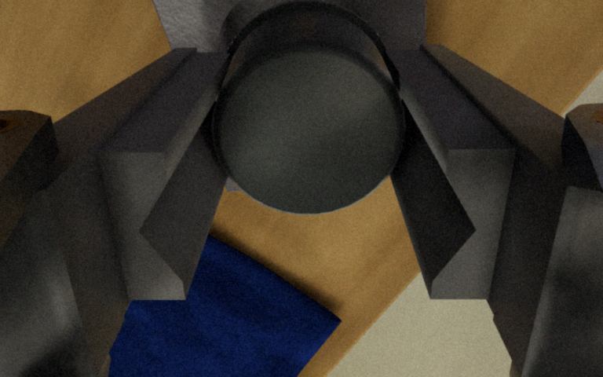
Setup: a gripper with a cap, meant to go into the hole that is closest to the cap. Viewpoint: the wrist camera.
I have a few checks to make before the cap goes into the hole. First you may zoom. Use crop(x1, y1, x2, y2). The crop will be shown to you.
crop(200, 0, 530, 330)
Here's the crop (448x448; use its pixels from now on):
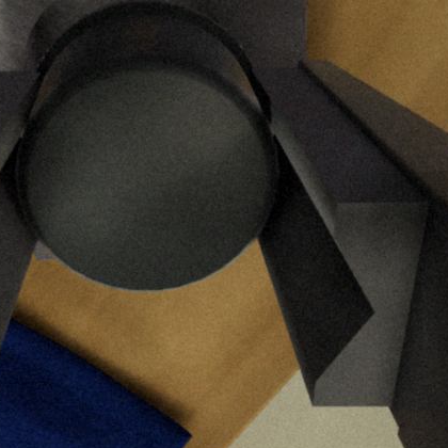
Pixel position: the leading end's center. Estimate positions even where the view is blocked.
[145, 120]
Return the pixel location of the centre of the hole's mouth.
[128, 85]
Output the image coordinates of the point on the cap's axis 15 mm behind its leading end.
[146, 157]
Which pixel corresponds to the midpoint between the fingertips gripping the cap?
[146, 136]
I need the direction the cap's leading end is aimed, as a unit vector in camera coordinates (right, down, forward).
[0.00, -0.52, 0.85]
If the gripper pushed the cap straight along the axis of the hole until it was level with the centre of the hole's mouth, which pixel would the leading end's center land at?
[148, 76]
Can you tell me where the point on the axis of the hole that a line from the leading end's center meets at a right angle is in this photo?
[123, 130]
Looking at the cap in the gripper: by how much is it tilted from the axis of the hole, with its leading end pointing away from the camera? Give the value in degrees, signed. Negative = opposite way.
10
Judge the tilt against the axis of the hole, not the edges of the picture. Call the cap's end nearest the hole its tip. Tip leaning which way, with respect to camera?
Away from the camera.
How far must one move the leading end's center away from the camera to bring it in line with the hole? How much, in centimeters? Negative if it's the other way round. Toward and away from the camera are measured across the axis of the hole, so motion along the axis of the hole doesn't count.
0.22
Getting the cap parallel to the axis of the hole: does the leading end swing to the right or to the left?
right
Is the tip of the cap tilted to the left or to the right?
The tip is tilted to the left.
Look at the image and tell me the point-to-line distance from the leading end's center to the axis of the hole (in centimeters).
0.41
